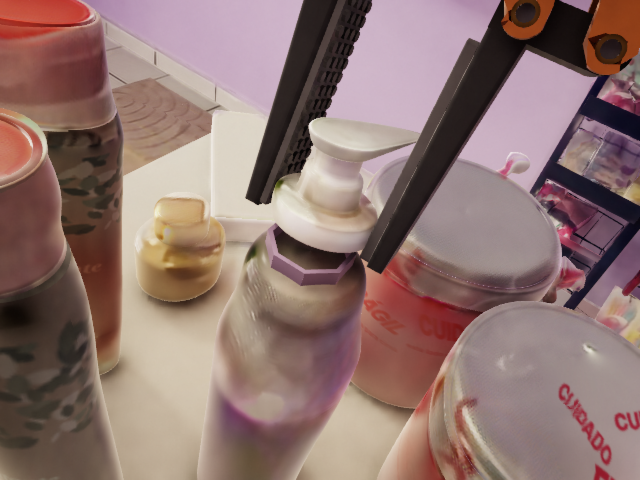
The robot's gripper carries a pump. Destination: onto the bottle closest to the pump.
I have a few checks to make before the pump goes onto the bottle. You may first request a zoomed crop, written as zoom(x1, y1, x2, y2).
zoom(200, 60, 460, 320)
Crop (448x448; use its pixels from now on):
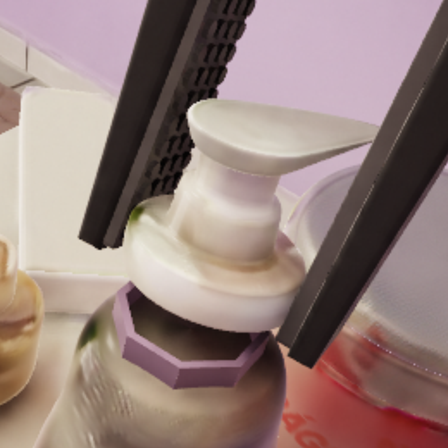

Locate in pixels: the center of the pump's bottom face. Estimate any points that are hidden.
x=210, y=279

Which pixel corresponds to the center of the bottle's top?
x=194, y=312

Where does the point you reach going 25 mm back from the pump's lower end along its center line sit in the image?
x=256, y=145

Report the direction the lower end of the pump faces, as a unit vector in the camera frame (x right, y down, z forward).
[-0.29, 0.81, 0.50]

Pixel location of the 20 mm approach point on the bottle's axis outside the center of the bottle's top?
x=220, y=218

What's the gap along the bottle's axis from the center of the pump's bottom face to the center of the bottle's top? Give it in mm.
3.4 mm

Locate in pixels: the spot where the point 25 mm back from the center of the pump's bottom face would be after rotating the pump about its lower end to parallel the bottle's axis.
x=245, y=156

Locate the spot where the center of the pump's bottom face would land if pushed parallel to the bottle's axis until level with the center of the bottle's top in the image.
x=205, y=294

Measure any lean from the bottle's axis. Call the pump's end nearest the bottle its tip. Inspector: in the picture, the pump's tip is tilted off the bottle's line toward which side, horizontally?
Left

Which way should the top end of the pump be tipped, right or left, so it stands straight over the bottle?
It should be tipped left.

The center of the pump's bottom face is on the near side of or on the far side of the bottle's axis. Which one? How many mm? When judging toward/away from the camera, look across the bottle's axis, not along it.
far side, 5.3 mm

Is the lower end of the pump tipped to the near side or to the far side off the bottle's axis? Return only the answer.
near side

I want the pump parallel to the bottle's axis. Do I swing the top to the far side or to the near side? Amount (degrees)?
near side, 11°

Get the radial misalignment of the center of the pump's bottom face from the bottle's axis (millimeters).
5.4 mm
